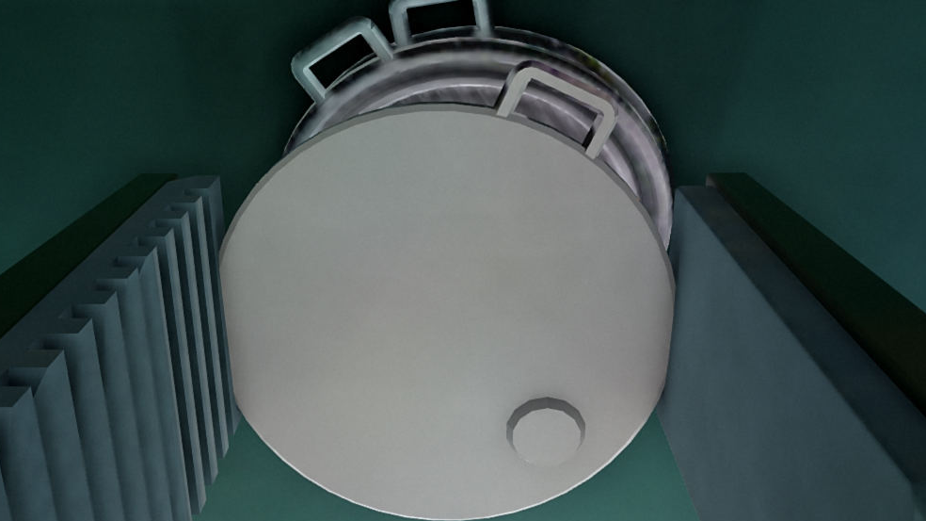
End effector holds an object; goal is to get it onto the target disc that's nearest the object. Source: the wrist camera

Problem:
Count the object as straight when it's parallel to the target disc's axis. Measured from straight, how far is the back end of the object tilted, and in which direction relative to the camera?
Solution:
12.4°, toward the camera
